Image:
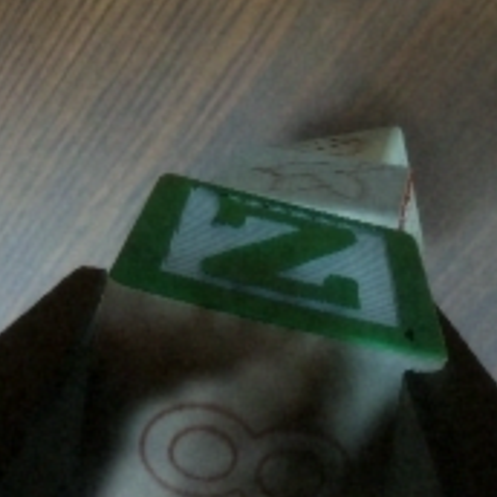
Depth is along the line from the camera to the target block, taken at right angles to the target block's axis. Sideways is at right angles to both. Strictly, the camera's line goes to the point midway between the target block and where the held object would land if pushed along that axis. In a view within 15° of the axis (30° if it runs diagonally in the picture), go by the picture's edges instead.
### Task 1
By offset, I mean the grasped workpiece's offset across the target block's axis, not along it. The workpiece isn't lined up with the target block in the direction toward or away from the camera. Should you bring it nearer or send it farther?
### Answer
Farther
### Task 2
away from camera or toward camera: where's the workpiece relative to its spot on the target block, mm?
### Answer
toward camera, 10 mm
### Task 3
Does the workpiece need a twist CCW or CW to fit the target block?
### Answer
It needs a 9° twist CCW.
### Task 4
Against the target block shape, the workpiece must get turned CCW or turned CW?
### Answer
CCW
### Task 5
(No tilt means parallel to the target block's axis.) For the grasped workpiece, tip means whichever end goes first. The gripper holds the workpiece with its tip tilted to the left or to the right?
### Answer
The tip is tilted to the left.
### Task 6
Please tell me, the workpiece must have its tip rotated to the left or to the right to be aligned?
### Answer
To the right.
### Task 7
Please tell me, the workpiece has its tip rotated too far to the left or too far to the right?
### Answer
Too far to the left.
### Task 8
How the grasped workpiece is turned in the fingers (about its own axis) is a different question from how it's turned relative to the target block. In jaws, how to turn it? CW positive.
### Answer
-9°
